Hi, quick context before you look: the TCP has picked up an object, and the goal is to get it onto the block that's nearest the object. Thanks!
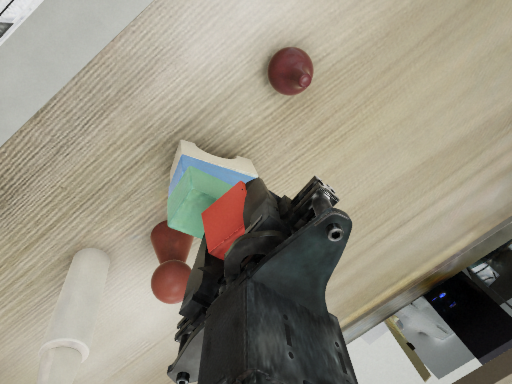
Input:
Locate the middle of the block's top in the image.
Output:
(222, 226)
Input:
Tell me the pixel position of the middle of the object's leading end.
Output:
(238, 208)
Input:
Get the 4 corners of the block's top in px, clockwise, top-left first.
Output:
(192, 187), (274, 224), (248, 258), (166, 227)
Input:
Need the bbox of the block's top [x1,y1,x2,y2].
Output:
[166, 187, 274, 258]
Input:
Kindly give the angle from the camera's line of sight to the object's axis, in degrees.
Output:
42
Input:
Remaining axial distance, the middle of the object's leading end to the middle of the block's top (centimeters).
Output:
0.52 cm
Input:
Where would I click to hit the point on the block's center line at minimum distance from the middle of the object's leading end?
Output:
(224, 231)
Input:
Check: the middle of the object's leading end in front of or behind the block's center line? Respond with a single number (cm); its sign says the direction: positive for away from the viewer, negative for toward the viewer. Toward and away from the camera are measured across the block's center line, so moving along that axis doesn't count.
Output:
-1.25
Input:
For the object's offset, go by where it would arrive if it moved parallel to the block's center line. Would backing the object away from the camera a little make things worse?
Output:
No
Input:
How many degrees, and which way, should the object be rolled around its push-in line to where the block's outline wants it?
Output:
11° counterclockwise.
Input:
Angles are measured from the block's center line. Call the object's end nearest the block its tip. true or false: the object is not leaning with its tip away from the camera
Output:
true
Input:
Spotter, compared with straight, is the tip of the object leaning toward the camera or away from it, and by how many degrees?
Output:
Toward the camera, 7°
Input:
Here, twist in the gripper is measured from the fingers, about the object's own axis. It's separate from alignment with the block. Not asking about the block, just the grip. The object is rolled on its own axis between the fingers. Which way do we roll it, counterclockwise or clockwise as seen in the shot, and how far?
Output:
Counterclockwise, 9°
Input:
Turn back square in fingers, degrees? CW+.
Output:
-9°
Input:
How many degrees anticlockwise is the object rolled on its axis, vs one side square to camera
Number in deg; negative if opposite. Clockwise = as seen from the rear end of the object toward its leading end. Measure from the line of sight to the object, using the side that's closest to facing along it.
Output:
30
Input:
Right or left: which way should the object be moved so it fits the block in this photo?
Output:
left
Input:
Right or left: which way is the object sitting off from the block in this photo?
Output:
right
